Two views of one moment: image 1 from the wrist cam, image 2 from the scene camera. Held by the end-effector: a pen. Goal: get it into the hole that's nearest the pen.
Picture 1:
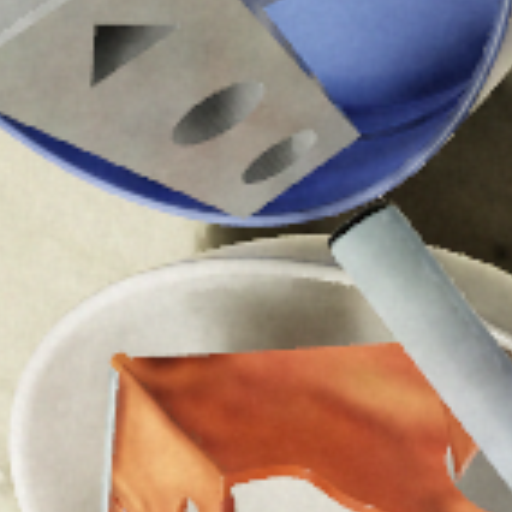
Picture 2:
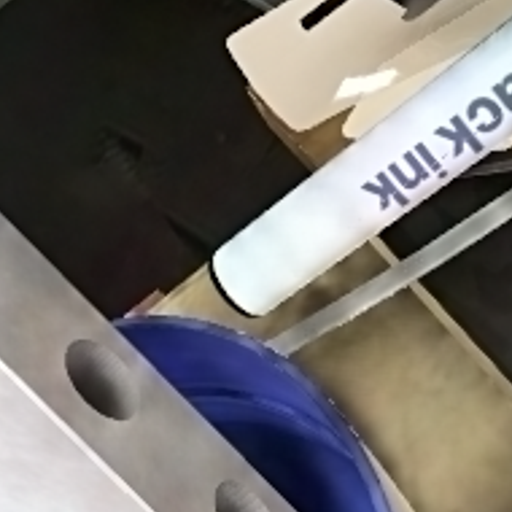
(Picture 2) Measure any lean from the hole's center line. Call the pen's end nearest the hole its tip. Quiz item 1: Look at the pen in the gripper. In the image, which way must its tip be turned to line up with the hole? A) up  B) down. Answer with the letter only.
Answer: B
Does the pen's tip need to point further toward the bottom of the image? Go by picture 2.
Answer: Yes
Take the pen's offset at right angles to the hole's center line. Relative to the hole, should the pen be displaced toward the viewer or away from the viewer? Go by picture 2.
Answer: Toward the viewer
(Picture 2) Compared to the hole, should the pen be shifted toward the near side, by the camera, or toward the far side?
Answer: Toward the near side, 4.5 mm.
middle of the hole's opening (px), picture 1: (219, 114)
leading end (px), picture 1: (357, 220)
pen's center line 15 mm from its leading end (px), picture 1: (442, 333)
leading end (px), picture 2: (231, 289)
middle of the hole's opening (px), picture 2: (104, 379)
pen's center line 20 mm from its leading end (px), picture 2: (385, 172)
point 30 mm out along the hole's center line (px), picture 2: (305, 199)
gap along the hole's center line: 16.6 mm
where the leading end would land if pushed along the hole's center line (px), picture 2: (131, 376)
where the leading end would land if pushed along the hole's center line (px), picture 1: (260, 95)
